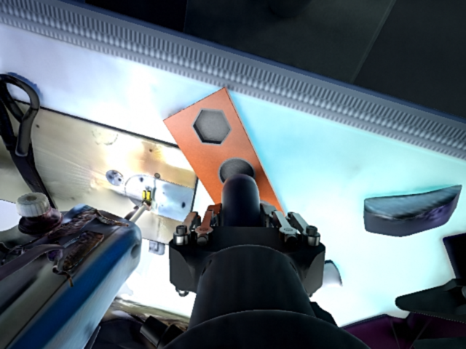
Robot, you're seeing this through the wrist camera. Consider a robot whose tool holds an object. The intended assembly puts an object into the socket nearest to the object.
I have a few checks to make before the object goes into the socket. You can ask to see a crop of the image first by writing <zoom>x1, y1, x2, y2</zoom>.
<zoom>180, 150, 290, 260</zoom>
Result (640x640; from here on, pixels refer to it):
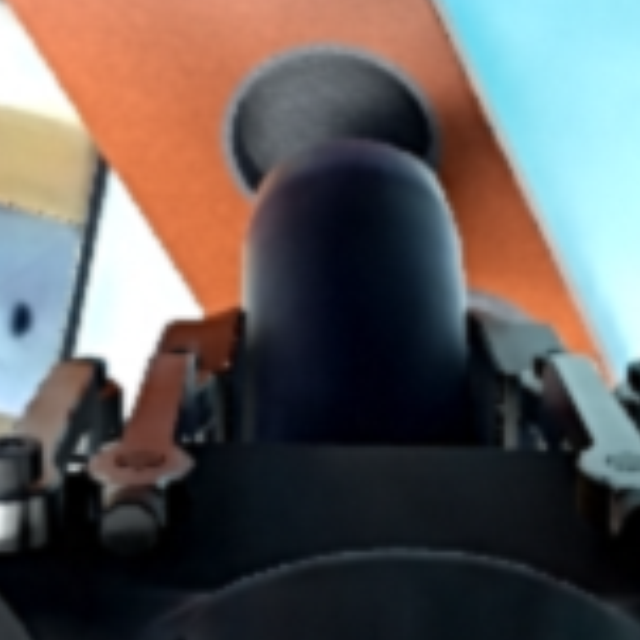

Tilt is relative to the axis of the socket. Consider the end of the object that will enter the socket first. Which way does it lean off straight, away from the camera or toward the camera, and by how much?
Toward the camera, 9°

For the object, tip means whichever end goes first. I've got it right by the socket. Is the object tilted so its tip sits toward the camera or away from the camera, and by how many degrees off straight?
Tip toward the camera, 9°

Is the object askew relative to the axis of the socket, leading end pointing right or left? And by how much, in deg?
Left, 8 degrees

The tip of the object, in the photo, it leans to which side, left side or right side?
left

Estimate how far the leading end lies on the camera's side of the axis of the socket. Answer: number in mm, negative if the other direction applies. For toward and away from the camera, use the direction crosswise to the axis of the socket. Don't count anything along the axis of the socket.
-8.6

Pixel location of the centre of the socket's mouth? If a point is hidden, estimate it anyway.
(330, 144)

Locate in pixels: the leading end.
(349, 210)

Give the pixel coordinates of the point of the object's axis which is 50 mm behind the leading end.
(357, 393)

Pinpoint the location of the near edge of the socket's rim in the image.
(347, 54)

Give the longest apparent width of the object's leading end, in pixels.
190 px

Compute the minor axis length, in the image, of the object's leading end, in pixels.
141 px

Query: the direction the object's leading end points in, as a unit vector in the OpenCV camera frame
[0.00, -0.61, 0.79]

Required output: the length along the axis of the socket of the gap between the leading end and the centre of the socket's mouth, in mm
11.3 mm

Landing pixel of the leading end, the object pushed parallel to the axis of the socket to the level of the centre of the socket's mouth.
(353, 183)

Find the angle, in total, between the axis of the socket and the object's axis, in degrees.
12 degrees
